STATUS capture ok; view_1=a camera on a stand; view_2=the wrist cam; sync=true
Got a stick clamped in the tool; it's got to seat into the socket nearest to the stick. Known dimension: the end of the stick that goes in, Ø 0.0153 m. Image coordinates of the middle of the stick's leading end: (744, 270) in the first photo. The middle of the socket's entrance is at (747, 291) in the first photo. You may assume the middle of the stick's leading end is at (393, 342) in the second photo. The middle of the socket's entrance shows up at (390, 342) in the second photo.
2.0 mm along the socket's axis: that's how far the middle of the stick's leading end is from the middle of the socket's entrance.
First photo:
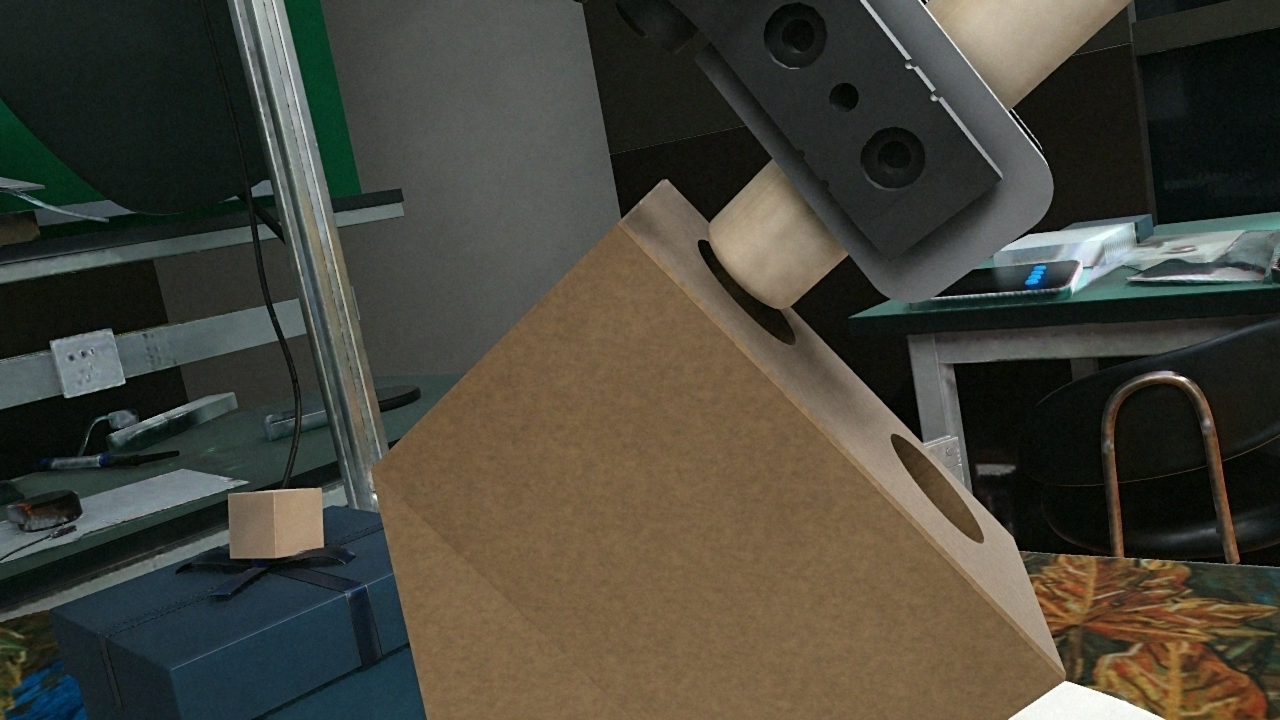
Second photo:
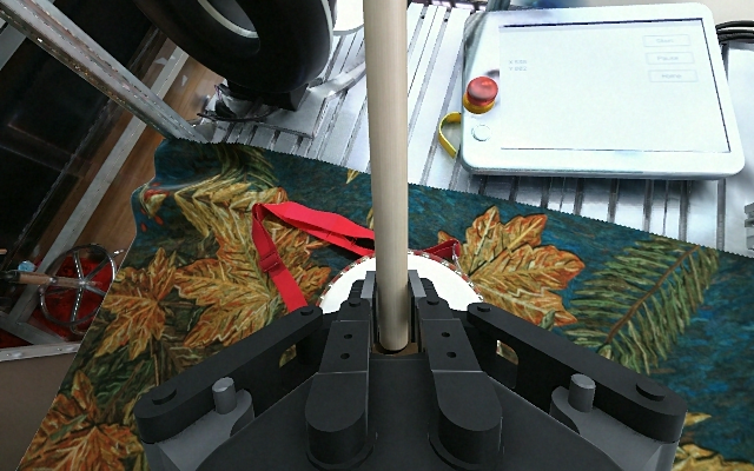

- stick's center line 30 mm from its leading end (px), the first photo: (922, 100)
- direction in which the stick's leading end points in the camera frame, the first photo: [-0.66, 0.63, 0.40]
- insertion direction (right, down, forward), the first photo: [-0.70, 0.65, 0.31]
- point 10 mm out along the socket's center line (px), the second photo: (388, 327)
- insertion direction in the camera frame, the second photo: [0.14, 0.94, 0.30]
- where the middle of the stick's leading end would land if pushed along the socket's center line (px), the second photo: (394, 345)
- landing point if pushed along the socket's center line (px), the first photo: (733, 280)

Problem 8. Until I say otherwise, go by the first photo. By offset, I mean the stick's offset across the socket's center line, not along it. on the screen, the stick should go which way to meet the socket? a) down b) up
a

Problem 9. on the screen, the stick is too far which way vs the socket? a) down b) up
b

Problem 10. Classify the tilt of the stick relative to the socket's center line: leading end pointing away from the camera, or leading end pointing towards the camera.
away
